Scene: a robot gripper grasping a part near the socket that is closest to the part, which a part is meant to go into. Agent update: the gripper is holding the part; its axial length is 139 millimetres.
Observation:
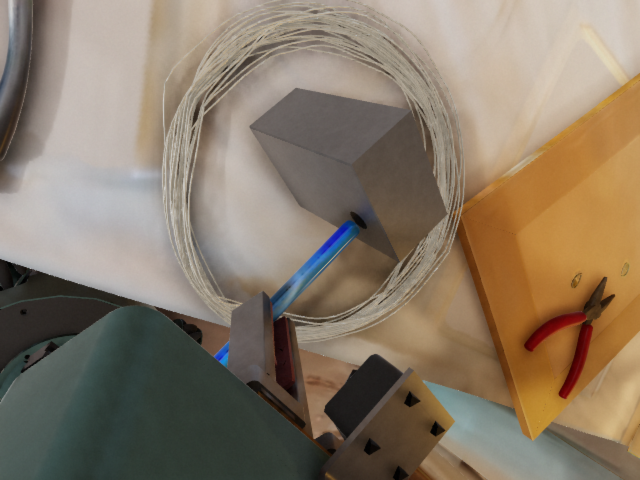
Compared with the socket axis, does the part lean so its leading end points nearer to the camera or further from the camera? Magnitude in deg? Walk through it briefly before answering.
If it were straight, the part would be seen about 73° from end-on
It's seen about 73° from end-on
Its back end leans 73 - 73 = 0°
So: 0 degrees
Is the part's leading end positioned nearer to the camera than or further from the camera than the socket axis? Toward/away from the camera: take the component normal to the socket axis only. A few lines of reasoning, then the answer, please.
Leading end at (355, 224), socket at (358, 220)
Gap along the axis ≈ 1.4 mm
Pushed straight in, it lands at (357, 222)
Its miss has a component of 2.6 px further from the camera
Scale that way ≈ 0.63 px/mm
Offset = 2.6 / 0.63 = 4.1 mm
So: further
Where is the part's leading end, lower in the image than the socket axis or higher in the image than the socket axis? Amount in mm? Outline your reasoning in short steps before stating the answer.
Leading end at (355, 224), socket at (358, 220)
Gap along the axis ≈ 1.4 mm
Pushed straight in, it lands at (357, 222)
Its miss has a component of 0.9 px toward the bottom of the picture
Scale that way ≈ 2.07 px/mm
Offset = 0.9 / 2.07 = 0.4 mm
So: lower, 0.4 mm
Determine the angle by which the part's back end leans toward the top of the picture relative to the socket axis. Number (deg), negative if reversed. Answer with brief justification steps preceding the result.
Leading end at (355, 224)
50 mm back along its center line: (282, 298)
If it were straight, that would be at (280, 296)
The difference has a component of 3.5 px toward the bottom of the picture
At about 2.16 px/mm, that's 3.5 / 2.16 = 1.6 mm
Its back end leans asin(1.6 / 50) = 2° that way, so its leading end points toward the top of the picture
So: -2
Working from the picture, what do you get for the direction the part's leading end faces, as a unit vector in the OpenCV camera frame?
[0.69, -0.69, 0.22]
